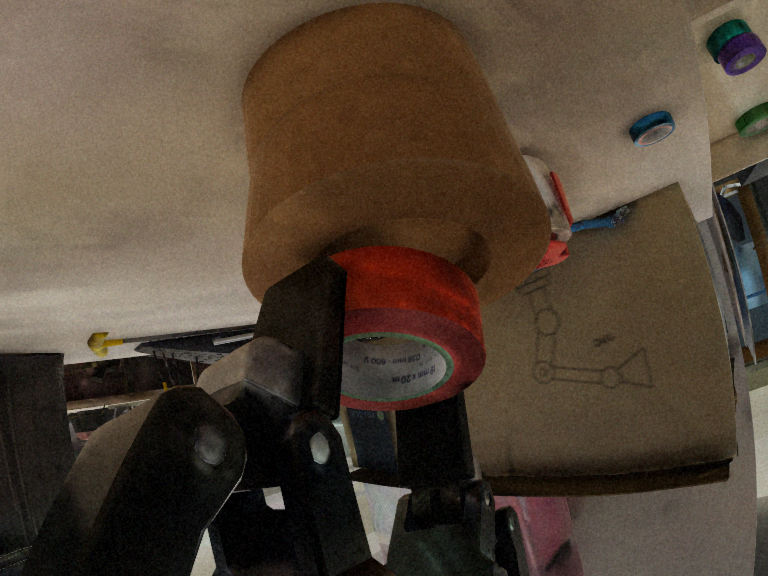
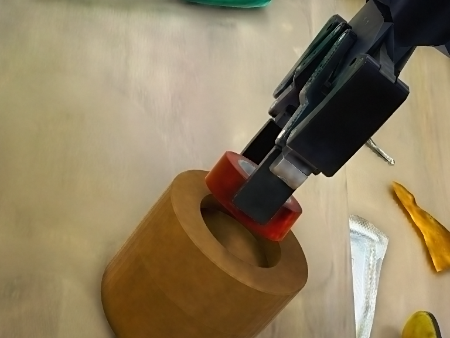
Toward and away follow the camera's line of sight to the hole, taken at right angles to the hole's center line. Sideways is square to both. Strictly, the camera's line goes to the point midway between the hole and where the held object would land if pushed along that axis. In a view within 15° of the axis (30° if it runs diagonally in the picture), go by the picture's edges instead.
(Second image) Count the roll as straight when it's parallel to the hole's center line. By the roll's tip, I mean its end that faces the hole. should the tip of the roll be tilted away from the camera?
yes

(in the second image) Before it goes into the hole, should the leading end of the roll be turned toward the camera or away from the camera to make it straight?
away

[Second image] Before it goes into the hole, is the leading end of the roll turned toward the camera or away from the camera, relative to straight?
toward

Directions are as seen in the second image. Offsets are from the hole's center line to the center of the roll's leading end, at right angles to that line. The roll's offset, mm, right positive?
-6.5 mm

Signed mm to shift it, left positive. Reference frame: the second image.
-6.5 mm
